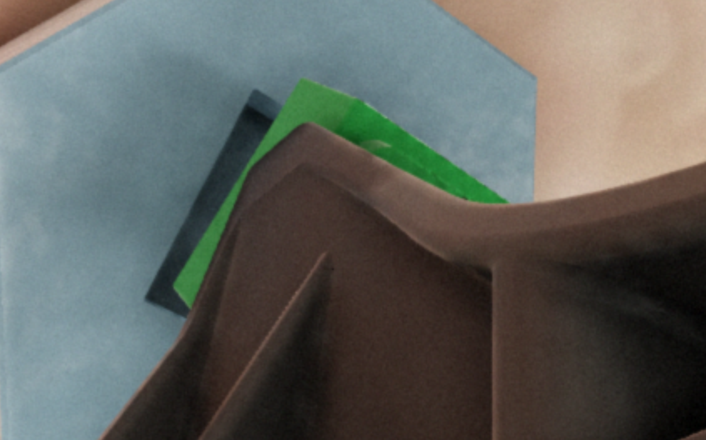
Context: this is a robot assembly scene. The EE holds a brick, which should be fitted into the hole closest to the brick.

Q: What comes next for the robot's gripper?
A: Swing the brick's tail end 8.5 degrees up in the image, pivoting on its leading end. Move the brick 2.5 mm down in the image. Then guide it straight in.

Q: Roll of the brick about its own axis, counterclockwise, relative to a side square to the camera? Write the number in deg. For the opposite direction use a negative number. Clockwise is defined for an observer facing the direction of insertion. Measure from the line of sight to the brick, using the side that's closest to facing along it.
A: 4.2
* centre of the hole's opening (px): (295, 246)
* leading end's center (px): (331, 239)
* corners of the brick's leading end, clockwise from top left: (301, 75), (478, 195), (358, 385), (171, 286)
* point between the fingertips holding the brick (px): (386, 205)
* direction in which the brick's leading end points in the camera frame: [-0.37, -0.28, 0.88]

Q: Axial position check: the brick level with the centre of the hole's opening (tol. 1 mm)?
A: no
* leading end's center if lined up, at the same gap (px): (325, 256)
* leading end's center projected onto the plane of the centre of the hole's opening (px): (301, 230)
